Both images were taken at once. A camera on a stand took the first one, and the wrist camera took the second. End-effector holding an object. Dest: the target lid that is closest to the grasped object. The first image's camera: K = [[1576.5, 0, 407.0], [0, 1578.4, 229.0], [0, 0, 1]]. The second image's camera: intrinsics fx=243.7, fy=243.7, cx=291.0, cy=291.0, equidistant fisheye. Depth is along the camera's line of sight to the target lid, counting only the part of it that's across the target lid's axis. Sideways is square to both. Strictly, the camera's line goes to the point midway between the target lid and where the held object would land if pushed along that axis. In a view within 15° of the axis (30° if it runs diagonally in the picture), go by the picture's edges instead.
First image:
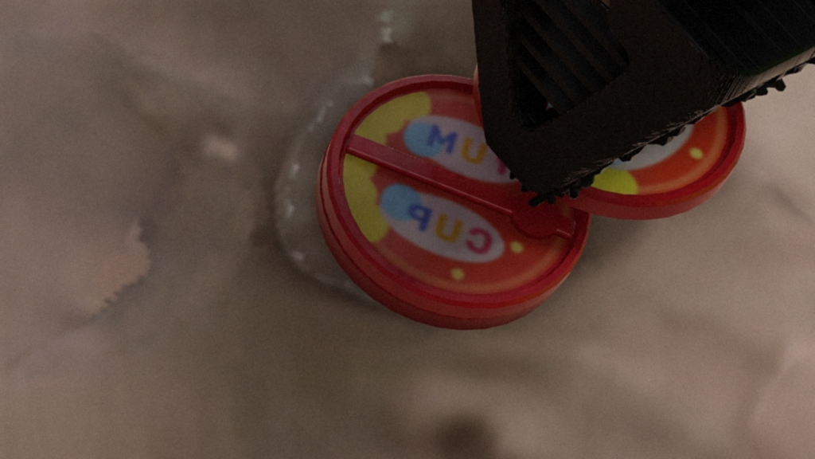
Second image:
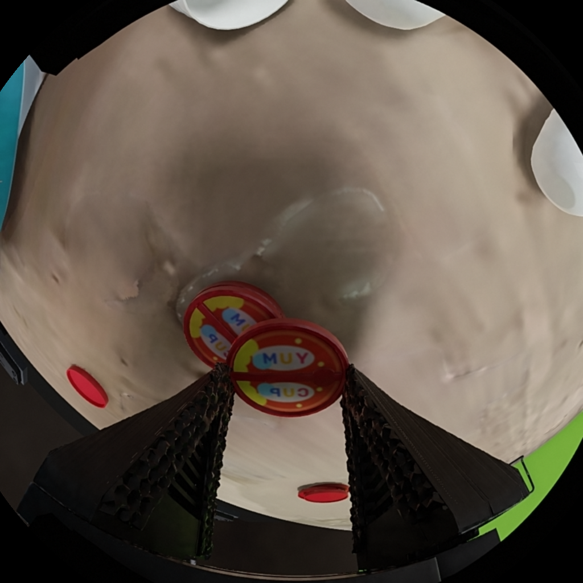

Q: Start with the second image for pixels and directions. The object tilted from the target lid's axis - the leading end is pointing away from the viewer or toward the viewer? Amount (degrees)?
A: away, 5°

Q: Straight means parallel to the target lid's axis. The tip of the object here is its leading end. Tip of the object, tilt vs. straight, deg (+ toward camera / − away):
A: -5°
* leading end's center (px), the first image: (607, 108)
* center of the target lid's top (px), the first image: (462, 184)
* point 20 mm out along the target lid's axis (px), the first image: (495, 122)
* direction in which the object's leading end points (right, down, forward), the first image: [-0.20, 0.58, 0.79]
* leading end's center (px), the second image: (287, 371)
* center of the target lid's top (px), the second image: (232, 339)
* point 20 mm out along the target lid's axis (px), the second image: (219, 370)
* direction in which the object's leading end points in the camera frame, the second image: [0.05, -0.36, 0.93]
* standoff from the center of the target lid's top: 13 mm
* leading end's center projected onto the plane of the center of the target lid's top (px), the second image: (289, 350)
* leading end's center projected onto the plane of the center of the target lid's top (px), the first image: (581, 148)

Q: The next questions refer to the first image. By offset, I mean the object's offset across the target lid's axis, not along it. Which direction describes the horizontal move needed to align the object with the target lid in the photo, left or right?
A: Left

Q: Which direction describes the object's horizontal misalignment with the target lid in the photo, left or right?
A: Right
